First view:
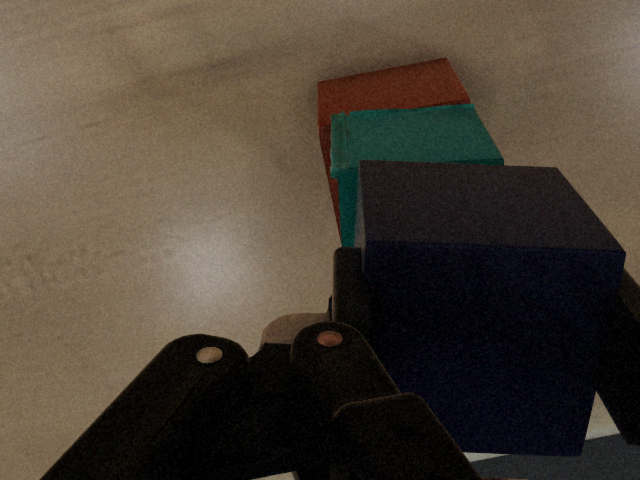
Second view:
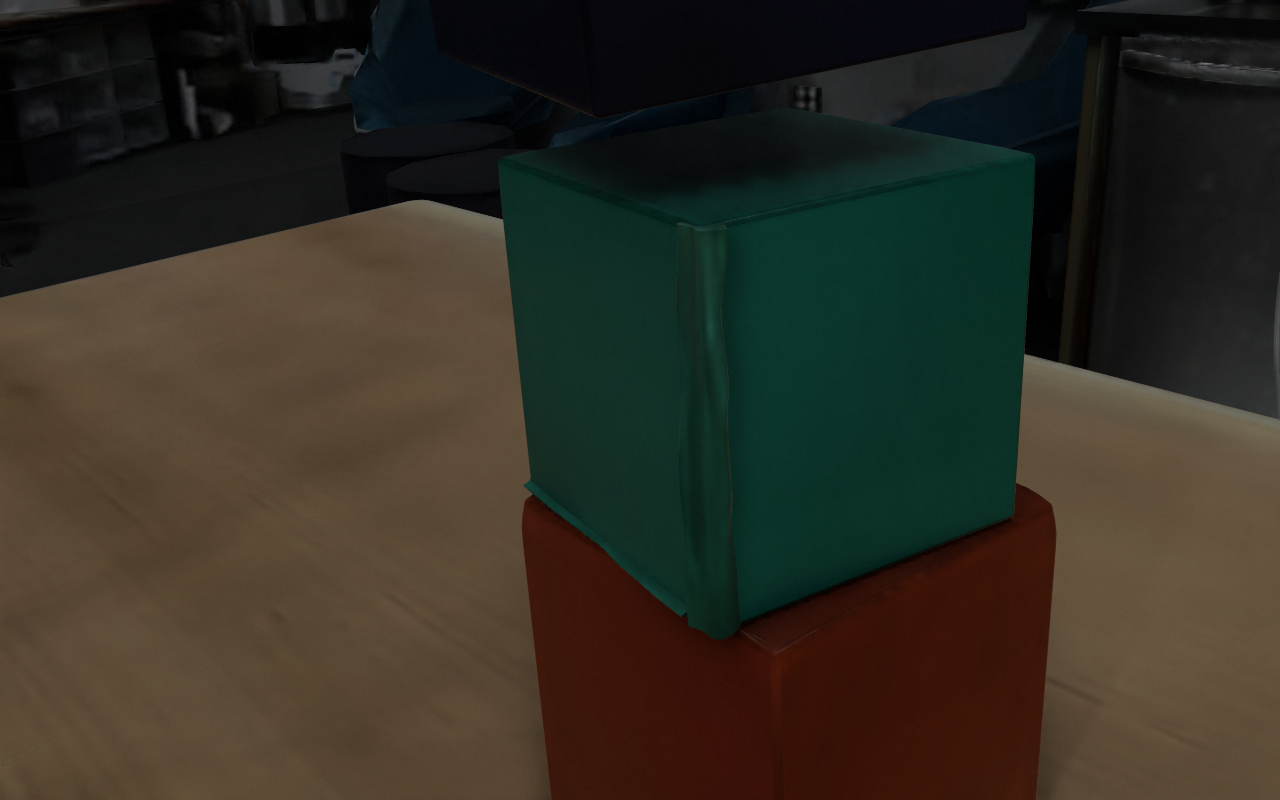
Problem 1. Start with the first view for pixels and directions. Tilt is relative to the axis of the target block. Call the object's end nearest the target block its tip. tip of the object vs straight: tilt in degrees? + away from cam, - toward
+4°
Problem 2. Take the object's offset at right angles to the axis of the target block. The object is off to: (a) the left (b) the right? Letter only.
b
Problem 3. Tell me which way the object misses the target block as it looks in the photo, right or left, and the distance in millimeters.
Right, 6.8 millimeters
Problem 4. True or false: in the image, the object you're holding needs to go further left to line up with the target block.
True
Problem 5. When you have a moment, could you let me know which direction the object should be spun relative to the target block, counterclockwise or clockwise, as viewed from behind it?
Counterclockwise
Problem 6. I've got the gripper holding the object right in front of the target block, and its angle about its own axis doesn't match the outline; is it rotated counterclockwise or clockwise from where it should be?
It's rotated 6° clockwise from where it should be.
